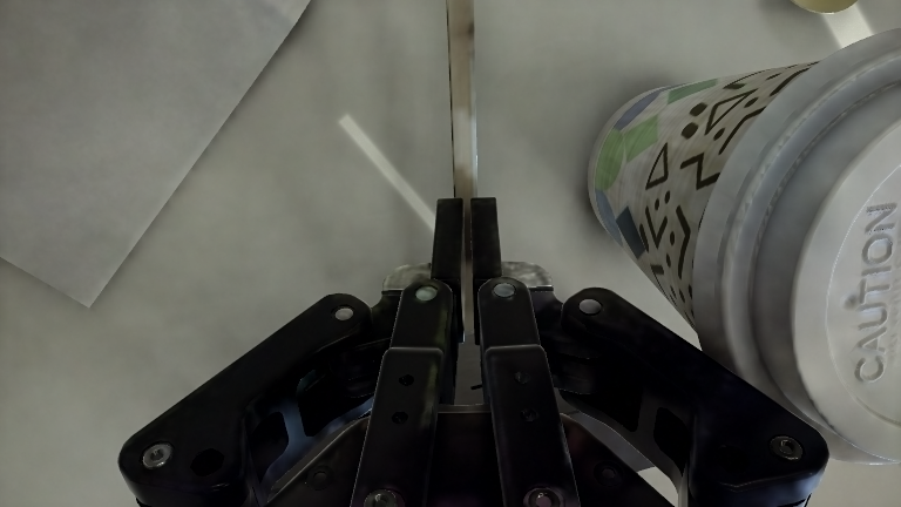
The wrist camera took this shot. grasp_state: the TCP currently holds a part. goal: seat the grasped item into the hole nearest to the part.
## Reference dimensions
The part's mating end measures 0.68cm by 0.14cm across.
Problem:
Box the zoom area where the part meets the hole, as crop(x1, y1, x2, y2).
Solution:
crop(360, 260, 550, 450)
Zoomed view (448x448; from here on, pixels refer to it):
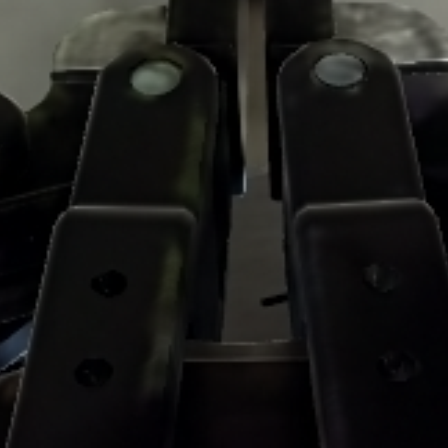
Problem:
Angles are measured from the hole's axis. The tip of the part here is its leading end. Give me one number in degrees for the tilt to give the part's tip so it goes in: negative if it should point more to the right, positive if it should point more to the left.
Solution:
-8°
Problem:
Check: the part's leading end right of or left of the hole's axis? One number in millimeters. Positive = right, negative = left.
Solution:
-0.7
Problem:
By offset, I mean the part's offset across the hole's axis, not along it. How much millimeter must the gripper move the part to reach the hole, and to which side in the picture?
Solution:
0.7 mm to the right
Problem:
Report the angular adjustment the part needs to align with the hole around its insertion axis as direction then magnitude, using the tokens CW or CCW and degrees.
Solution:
CW 9
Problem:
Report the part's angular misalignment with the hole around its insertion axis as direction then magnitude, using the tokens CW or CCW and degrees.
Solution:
CCW 9
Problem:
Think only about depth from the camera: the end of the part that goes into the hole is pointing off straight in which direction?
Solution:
Away from the camera
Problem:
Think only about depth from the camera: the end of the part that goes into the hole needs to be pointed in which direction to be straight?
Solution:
Toward the camera
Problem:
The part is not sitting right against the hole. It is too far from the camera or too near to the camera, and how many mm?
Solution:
Too far from the camera, by 2.0 mm.
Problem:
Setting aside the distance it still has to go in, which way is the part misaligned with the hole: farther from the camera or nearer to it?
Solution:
Farther
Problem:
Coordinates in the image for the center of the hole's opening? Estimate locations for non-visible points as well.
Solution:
[290, 296]
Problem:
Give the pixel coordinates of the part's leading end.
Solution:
[259, 164]
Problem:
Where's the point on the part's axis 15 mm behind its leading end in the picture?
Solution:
[255, 56]
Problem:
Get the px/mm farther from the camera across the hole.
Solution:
3.7
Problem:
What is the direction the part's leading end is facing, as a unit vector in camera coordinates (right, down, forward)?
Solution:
[0.04, 0.92, 0.39]
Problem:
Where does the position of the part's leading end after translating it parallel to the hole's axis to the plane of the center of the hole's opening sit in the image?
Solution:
[283, 290]
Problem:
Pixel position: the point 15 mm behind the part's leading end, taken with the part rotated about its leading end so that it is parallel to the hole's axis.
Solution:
[237, 53]
